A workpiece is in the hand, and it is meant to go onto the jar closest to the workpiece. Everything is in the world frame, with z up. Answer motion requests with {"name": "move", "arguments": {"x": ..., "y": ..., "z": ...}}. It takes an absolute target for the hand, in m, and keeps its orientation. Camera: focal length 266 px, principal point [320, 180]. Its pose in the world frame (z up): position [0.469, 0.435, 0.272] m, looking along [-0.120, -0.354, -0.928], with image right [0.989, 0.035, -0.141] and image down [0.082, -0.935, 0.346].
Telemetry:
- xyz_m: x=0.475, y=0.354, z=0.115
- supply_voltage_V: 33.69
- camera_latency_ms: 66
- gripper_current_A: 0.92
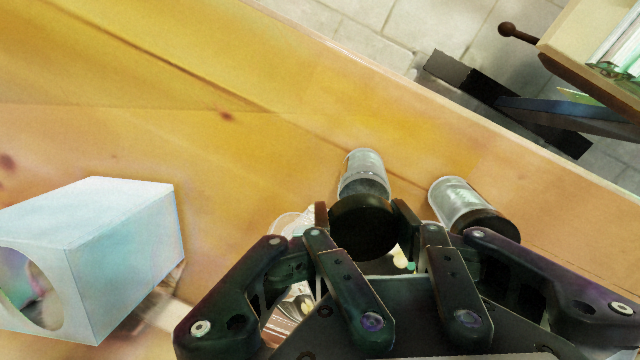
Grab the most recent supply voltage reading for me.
33.69 V
